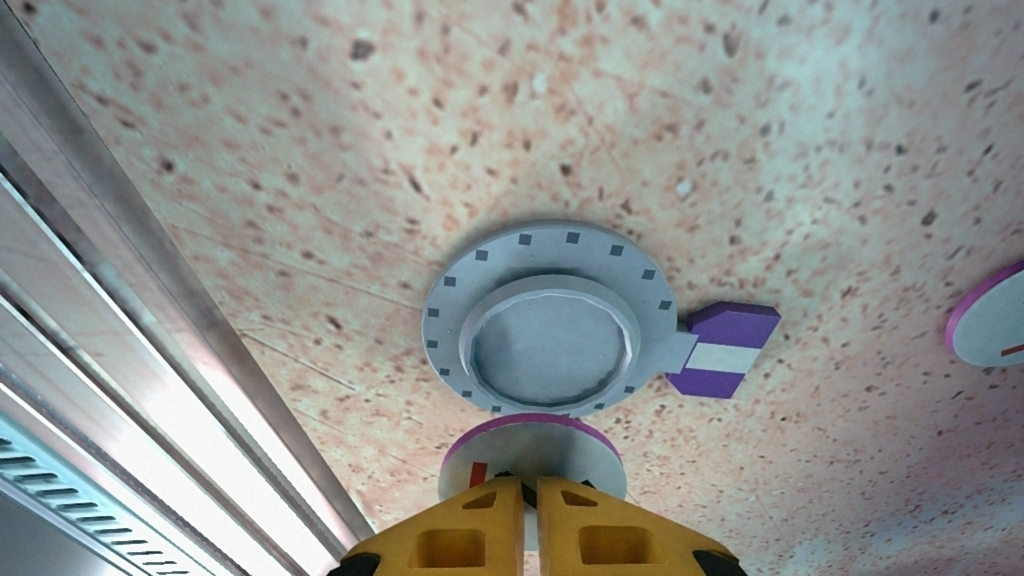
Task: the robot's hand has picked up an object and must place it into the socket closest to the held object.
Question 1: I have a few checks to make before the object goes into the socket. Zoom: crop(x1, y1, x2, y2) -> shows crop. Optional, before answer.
crop(380, 160, 740, 520)
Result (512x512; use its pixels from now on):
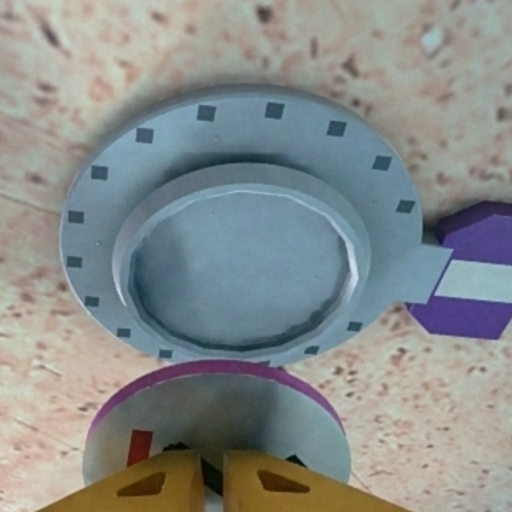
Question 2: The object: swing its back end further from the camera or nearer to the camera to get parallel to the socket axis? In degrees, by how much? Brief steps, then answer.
If it were straight, the object would be seen about 59° from end-on
It's seen about 51° from end-on
Its back end leans 59 - 51 = 8° nearer to the camera, so its leading end points further from the camera
So: further, 8 degrees
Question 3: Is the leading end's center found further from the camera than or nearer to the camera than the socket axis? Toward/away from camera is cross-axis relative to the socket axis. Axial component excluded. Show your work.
Leading end at (215, 456), socket at (241, 283)
Gap along the axis ≈ 30.8 mm
Pushed straight in, it lands at (209, 307)
Its miss has a component of 22.5 px further from the camera
Scale that way ≈ 3.7 px/mm
Offset = 22.5 / 3.7 = 6.1 mm
So: further
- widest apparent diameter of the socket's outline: 224 px
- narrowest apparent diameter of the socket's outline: 161 px
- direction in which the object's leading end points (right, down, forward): [0.00, -0.45, 0.89]
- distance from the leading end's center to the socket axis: 8.9 mm
